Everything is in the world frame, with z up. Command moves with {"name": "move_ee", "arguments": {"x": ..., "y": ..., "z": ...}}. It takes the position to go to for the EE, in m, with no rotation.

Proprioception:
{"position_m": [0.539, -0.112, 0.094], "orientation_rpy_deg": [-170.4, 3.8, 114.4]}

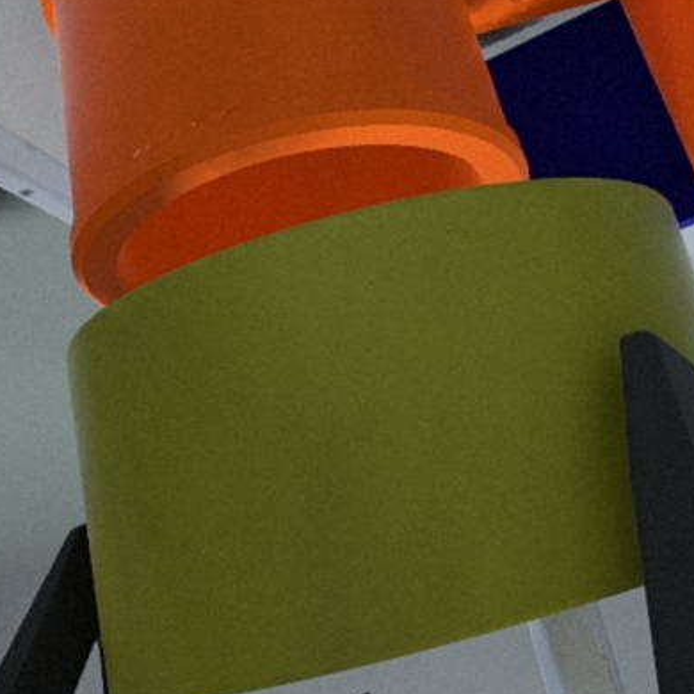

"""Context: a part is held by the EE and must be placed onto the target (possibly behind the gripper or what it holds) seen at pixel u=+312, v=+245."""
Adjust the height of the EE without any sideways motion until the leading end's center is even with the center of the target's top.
{"name": "move_ee", "arguments": {"x": 0.539, "y": -0.112, "z": 0.082}}
